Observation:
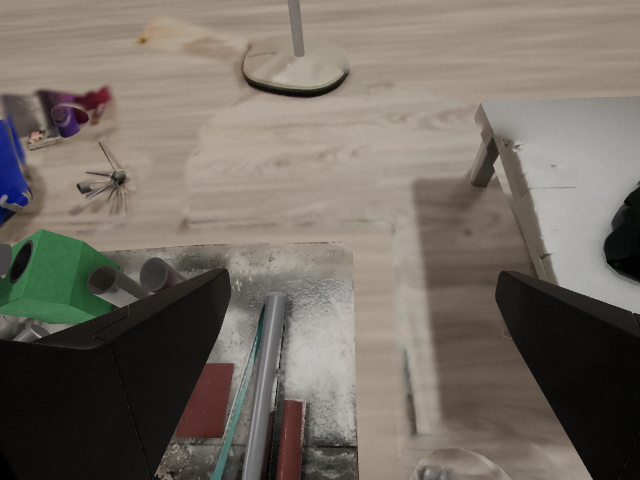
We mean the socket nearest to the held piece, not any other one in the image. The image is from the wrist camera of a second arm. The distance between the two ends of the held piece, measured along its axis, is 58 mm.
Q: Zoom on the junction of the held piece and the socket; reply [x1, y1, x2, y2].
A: [0, 220, 100, 320]
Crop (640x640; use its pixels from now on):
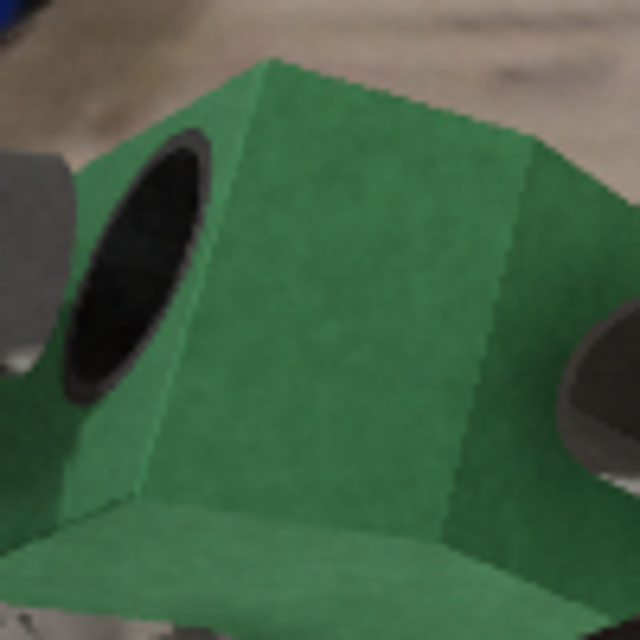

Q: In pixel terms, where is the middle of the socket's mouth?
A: (136, 264)

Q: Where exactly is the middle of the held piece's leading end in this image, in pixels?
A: (37, 263)

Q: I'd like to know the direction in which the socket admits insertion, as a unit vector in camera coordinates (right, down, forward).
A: [0.52, 0.32, 0.79]

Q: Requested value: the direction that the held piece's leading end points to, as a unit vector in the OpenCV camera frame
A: [0.55, 0.13, 0.82]

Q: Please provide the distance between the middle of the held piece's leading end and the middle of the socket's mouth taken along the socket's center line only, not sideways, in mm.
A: 11.4 mm

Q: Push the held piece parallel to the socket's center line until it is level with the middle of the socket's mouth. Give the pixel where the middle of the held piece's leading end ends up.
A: (127, 282)

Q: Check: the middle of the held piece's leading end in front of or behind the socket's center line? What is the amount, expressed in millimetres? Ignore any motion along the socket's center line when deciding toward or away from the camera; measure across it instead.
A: Hard to tell from this view: somewhere between 4.0 mm in front and 9.0 mm behind. A closer look or another angle would help.

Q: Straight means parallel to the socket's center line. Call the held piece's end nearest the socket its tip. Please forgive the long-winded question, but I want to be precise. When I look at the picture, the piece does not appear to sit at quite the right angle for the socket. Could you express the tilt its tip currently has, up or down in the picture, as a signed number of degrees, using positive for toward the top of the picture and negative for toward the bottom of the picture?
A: +11°

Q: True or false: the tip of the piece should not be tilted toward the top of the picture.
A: True

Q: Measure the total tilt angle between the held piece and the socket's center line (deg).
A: 11°
